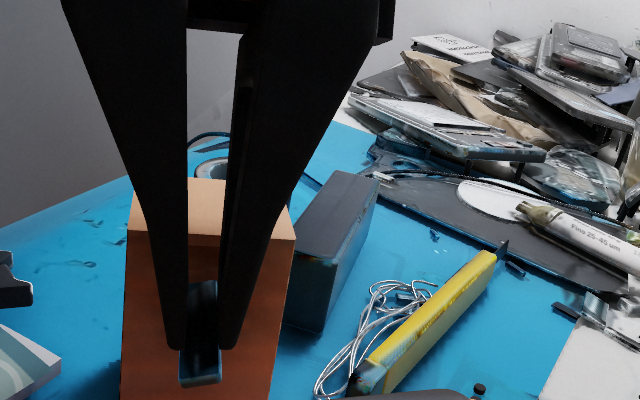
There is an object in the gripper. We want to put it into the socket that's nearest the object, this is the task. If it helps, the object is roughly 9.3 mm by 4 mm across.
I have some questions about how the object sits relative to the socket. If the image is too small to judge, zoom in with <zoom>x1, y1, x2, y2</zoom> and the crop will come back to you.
<zoom>100, 200, 300, 400</zoom>
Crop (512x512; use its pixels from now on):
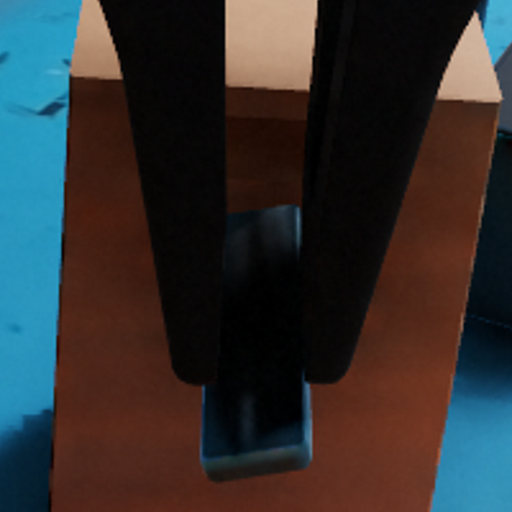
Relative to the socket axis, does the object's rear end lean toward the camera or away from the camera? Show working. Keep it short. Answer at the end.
Leading end at (257, 219)
20 mm back along its center line: (256, 381)
If it were straight, that would be at (261, 345)
The difference has a component of 39.5 px away from the camera
At about 9.07 px/mm, that's 39.5 / 9.07 = 4.4 mm
Its rear end leans asin(4.4 / 20) = 13° that way, so its leading end points toward the camera
Final answer: away
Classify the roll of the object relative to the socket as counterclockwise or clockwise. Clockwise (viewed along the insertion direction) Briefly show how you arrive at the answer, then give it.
Across its leading end, its midline runs from (210, 226) to (304, 212)
Matched to the socket, that would run from (209, 217) to (304, 221)
So it's rolled about 15° counterclockwise
Final answer: counterclockwise
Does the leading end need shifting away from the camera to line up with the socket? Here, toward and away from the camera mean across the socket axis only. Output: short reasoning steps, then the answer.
Leading end at (257, 219), socket at (273, 150)
Gap along the axis ≈ 10.3 mm
Pushed straight in, it lands at (256, 165)
Its miss has a component of 14.1 px away from the camera
Scale that way ≈ 8.25 px/mm
Offset = 14.1 / 8.25 = 1.7 mm
Final answer: no
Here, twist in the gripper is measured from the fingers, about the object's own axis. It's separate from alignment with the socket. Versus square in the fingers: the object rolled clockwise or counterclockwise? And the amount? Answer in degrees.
counterclockwise, 13 degrees
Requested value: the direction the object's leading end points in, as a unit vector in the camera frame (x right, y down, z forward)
[-0.14, -0.62, 0.77]
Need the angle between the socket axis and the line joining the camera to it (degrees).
31 degrees
